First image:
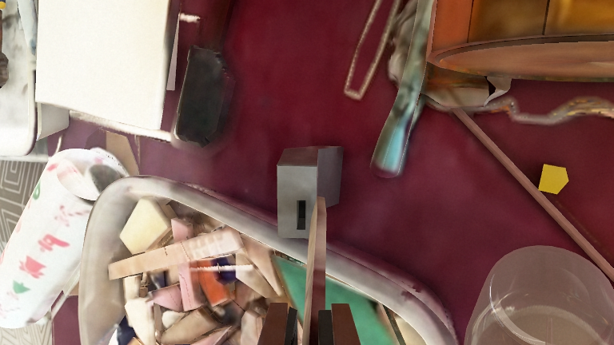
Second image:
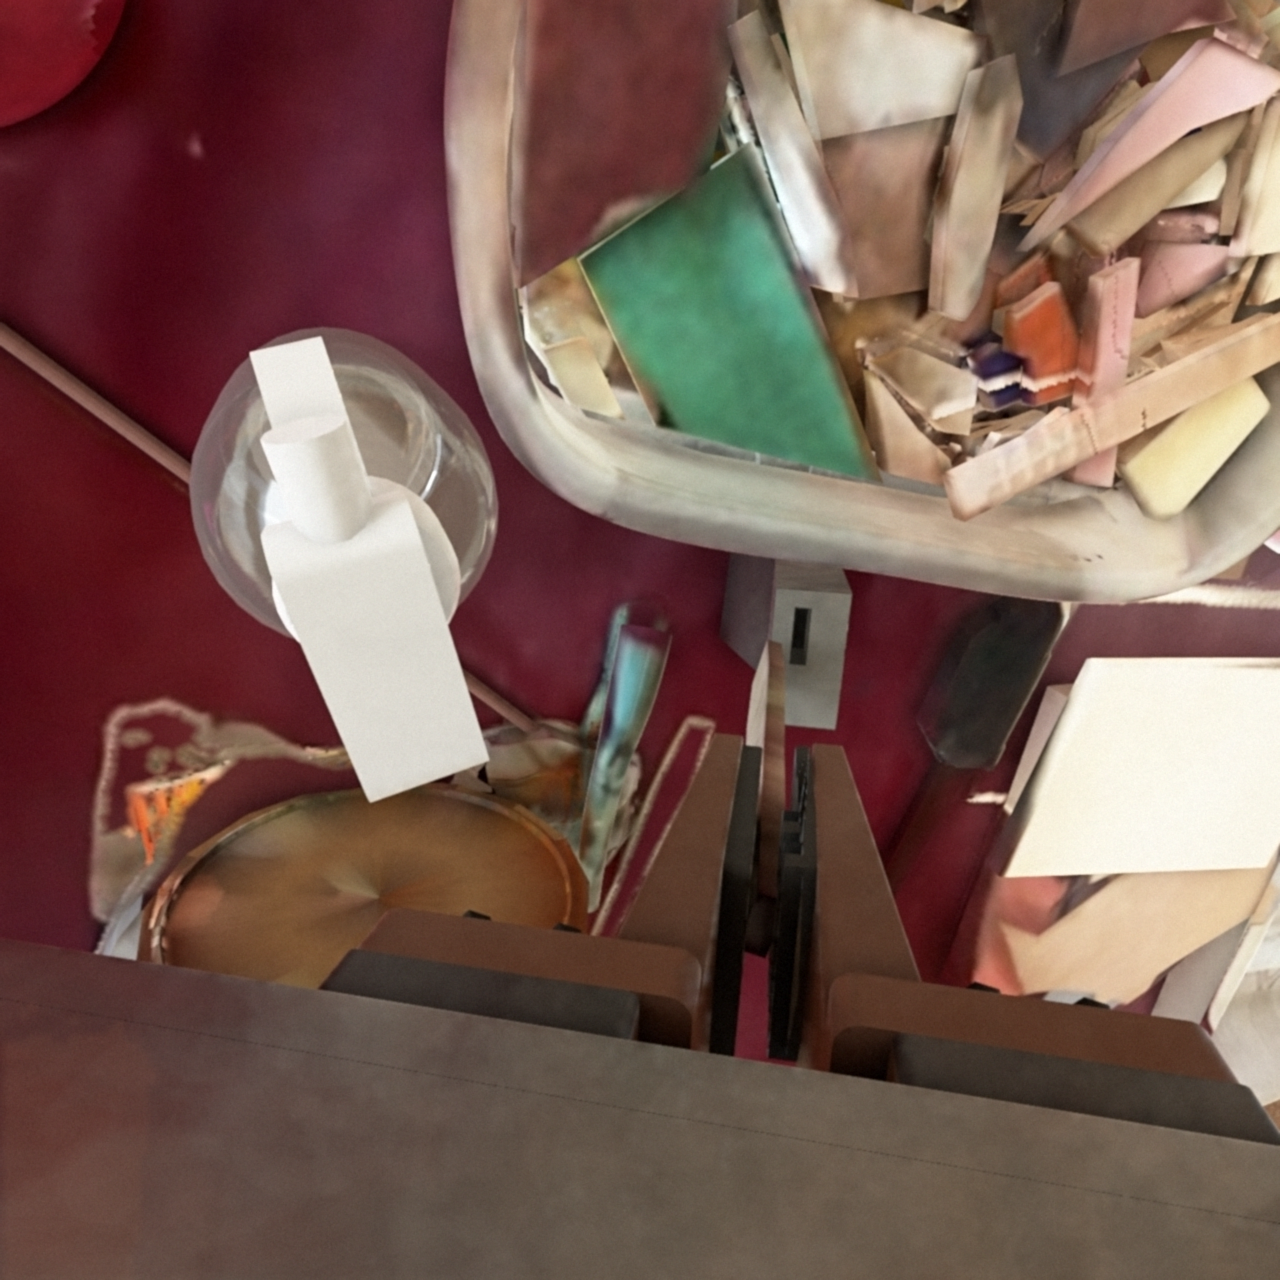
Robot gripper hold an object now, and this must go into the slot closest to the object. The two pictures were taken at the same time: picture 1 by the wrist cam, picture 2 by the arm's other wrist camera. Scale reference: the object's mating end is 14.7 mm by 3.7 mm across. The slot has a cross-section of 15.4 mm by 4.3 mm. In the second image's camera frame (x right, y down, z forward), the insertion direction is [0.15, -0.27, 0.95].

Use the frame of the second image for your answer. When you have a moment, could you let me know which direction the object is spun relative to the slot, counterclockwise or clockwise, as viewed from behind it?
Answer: Clockwise
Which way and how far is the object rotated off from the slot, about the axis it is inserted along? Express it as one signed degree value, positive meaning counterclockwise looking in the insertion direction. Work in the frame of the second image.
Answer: -13°
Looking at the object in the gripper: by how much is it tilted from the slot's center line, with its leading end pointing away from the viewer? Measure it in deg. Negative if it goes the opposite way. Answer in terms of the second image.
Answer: +1
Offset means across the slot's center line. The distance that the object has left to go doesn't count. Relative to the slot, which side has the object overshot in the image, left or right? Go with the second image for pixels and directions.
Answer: Left
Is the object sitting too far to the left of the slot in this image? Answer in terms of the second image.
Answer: Yes
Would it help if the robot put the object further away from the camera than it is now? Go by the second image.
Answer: No
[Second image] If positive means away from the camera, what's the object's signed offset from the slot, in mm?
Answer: +4.8 mm
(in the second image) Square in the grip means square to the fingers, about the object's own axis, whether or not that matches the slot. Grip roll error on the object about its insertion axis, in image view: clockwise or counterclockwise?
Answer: clockwise
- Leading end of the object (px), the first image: (317, 208)
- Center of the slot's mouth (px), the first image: (301, 215)
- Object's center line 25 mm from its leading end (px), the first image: (316, 230)
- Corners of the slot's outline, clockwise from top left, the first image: (296, 200), (305, 200), (305, 229), (296, 229)
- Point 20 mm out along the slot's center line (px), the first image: (298, 231)
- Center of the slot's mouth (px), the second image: (800, 636)
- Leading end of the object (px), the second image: (767, 663)
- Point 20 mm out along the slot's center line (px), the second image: (803, 659)
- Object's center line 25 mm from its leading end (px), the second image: (766, 694)
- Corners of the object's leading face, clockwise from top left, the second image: (767, 638), (781, 642), (766, 687), (752, 683)
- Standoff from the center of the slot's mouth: 6.7 mm
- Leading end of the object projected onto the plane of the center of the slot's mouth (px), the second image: (767, 655)
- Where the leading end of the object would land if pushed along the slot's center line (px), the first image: (317, 204)
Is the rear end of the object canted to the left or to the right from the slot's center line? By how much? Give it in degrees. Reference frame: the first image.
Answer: 0°
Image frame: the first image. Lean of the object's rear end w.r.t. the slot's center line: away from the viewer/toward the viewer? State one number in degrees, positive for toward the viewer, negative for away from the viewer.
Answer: -1
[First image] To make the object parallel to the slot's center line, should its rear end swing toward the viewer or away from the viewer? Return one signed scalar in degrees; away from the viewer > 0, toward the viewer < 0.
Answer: -1
